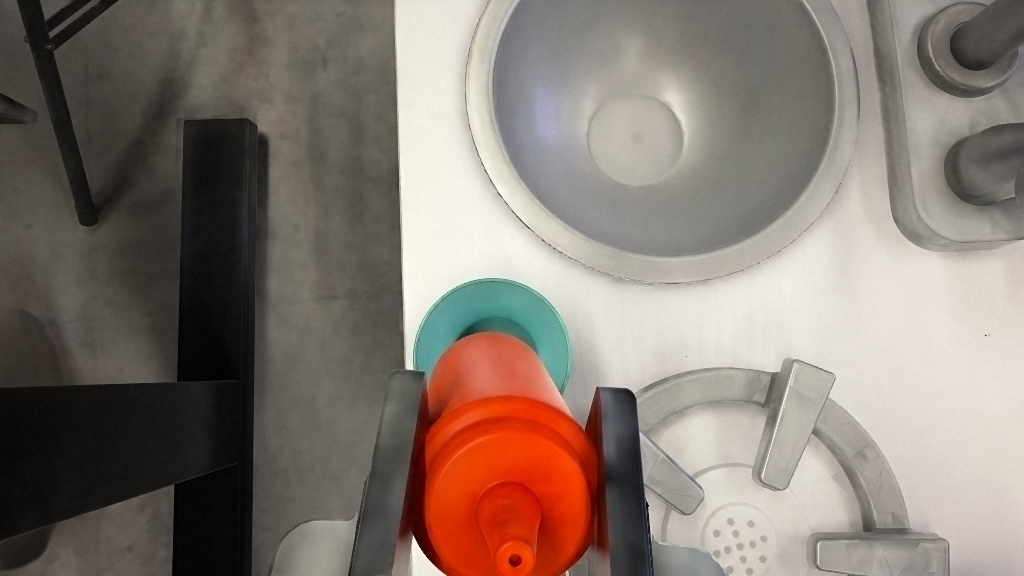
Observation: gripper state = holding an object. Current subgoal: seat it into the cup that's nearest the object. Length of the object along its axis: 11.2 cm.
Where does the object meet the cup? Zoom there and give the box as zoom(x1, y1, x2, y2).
zoom(260, 116, 720, 576)
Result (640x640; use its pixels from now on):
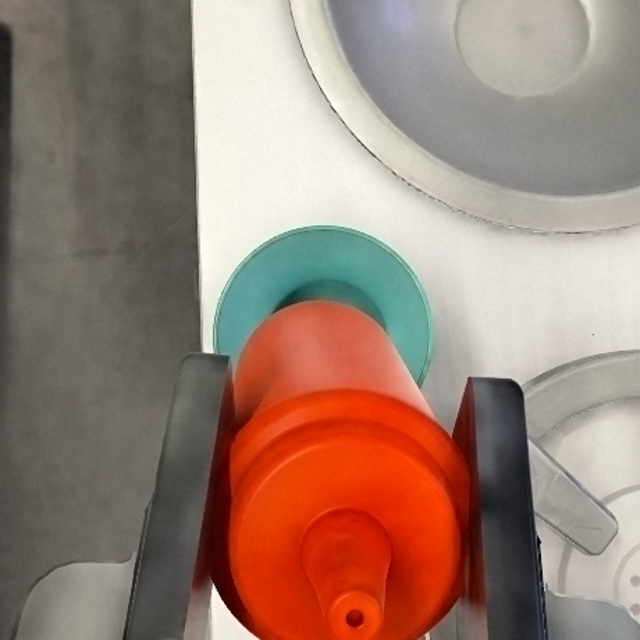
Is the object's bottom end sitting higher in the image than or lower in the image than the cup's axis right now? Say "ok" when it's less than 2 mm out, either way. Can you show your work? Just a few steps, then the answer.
Lower end at (318, 381), cup at (323, 334)
Gap along the axis ≈ 8.3 mm
Pushed straight in, it lands at (319, 381)
Its miss has a component of 46.6 px toward the bottom of the picture
Scale that way ≈ 4.6 px/mm
Offset = 46.6 / 4.6 = 10.1 mm
=> lower
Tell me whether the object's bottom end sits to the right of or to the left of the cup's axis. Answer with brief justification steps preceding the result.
Lower end at (318, 381), cup at (323, 334)
Gap along the axis ≈ 8.3 mm
Pushed straight in, it lands at (319, 381)
Its miss has a component of 3.4 px left
Scale that way ≈ 4.57 px/mm
Offset = 3.4 / 4.57 = 0.7 mm
=> left
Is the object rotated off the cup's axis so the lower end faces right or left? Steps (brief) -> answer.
Lower end at (318, 381)
50 mm back along its center line: (329, 448)
If it were straight, that would be at (313, 387)
The difference has a component of 16.9 px right
At about 6.24 px/mm, that's 16.9 / 6.24 = 2.7 mm
Its tail end leans asin(2.7 / 50) = 3° that way, so its lower end points left
=> left
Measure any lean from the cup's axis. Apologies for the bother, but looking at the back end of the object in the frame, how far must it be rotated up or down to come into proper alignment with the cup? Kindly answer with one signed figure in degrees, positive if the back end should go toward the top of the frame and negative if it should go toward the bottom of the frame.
+11°
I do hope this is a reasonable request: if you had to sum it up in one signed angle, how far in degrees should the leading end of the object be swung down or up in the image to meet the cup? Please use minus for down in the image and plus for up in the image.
-11°
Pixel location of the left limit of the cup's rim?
(216, 334)
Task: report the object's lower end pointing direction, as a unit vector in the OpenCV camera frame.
[-0.07, -0.07, 1.00]
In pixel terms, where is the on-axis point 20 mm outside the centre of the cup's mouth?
(321, 331)
